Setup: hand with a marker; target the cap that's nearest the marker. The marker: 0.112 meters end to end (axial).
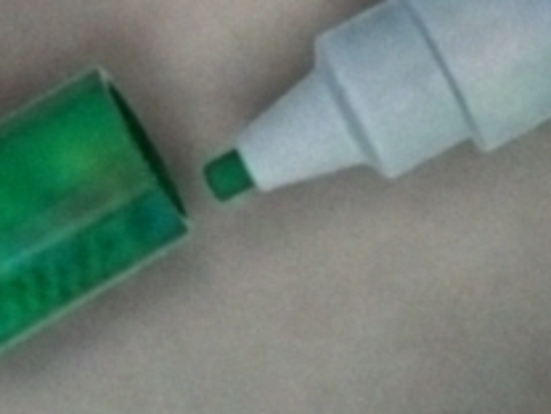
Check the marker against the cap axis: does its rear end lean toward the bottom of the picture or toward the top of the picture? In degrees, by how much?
2° down

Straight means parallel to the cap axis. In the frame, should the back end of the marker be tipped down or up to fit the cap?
up

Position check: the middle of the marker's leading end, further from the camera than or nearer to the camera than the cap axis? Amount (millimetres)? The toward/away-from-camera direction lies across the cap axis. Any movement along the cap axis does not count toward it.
Hard to tell from this view: somewhere between 10.0 mm nearer and 2.0 mm further. A closer look or another angle would help.
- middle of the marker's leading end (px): (209, 185)
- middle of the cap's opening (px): (147, 149)
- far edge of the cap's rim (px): (154, 147)
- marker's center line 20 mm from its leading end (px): (416, 74)
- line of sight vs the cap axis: 85°
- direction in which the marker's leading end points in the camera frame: [-0.88, 0.47, -0.06]
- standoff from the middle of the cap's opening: 3.4 mm
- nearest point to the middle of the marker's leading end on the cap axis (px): (181, 129)
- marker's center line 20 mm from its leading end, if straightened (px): (412, 66)
